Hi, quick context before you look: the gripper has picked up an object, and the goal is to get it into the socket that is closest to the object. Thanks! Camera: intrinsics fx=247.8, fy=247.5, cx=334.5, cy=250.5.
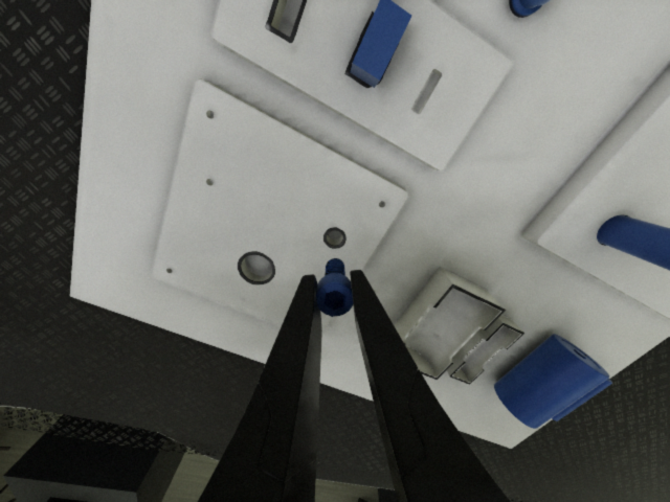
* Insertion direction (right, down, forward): [0.00, -0.42, 0.91]
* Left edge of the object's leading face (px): (325, 266)
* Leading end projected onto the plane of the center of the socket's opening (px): (335, 239)

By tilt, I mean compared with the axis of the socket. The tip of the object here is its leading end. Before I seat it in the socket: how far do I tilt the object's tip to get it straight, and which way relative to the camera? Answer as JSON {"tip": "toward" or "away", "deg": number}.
{"tip": "toward", "deg": 5}

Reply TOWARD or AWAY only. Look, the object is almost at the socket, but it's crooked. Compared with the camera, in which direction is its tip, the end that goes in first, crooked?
AWAY
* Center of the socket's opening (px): (334, 238)
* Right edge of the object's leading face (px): (344, 266)

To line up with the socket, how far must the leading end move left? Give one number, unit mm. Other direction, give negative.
0
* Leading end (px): (335, 266)
